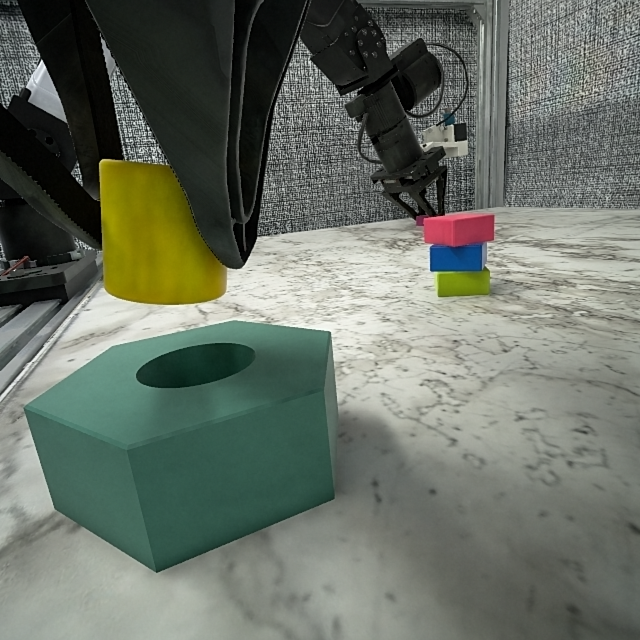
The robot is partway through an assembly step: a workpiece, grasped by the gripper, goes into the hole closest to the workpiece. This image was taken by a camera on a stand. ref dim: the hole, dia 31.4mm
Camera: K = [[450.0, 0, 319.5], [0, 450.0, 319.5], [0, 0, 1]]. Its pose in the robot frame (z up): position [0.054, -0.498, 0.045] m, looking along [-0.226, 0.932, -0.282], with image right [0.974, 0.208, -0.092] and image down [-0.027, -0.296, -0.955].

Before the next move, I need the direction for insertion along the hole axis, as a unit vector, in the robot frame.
[0.00, 0.00, -1.00]
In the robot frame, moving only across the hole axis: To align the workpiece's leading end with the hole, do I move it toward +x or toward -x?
+x
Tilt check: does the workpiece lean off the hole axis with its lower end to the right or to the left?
Left
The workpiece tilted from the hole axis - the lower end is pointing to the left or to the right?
Left
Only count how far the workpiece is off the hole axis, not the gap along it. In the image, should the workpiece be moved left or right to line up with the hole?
Right
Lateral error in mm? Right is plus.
-4.1 mm
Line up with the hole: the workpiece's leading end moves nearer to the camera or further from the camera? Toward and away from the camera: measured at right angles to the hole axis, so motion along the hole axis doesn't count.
Nearer
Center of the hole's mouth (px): (197, 362)
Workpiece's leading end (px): (167, 290)
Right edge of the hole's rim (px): (254, 351)
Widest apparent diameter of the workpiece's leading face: 122 px
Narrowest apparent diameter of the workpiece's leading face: 28 px
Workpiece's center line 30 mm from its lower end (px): (168, 169)
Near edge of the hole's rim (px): (202, 384)
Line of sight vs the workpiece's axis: 76°
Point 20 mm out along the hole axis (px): (184, 290)
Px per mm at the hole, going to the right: 3.9
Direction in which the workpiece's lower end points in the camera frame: [-0.10, 0.95, 0.28]
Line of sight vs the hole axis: 70°
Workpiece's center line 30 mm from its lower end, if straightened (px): (144, 169)
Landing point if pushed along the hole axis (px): (181, 362)
